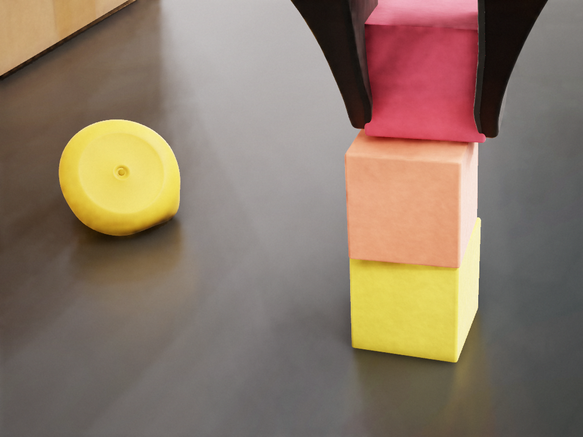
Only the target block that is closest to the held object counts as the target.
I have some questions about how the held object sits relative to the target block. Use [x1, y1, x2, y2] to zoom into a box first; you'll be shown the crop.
[260, 0, 580, 320]
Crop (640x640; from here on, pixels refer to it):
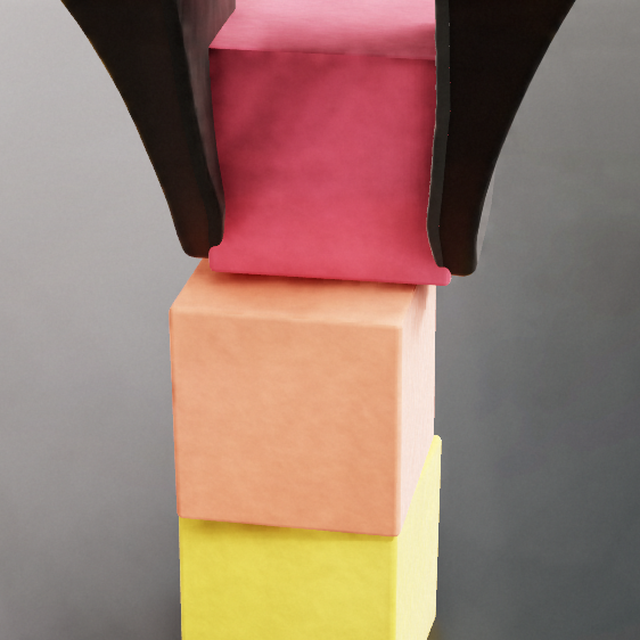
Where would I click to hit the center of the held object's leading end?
(341,236)
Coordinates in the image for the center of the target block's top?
(306,271)
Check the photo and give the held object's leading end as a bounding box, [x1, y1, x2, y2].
[206, 189, 468, 288]
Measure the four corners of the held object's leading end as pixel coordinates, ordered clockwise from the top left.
(244,189), (468,201), (450,288), (206,273)
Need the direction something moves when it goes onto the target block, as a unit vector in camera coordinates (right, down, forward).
[0.05, 0.90, 0.44]
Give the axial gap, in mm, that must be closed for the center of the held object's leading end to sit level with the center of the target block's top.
1.4 mm
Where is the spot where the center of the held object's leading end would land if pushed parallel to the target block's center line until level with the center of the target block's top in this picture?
(341,244)
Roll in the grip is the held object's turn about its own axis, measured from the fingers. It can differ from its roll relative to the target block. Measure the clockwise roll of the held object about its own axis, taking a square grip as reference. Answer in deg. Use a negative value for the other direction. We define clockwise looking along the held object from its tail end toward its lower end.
-2
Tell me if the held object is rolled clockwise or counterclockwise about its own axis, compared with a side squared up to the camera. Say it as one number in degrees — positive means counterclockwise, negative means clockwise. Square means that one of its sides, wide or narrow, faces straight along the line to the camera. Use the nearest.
-7
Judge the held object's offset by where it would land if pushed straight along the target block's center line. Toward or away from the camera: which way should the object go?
Toward the camera
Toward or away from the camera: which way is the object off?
Away from the camera
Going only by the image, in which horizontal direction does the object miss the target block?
Rightward
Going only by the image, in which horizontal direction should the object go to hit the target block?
Leftward
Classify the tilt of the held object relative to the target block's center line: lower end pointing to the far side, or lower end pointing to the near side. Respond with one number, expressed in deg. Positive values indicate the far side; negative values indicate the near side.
1
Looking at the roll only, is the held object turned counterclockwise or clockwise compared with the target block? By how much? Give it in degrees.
3 deg counterclockwise
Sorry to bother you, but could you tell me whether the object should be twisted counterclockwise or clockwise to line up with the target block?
Clockwise
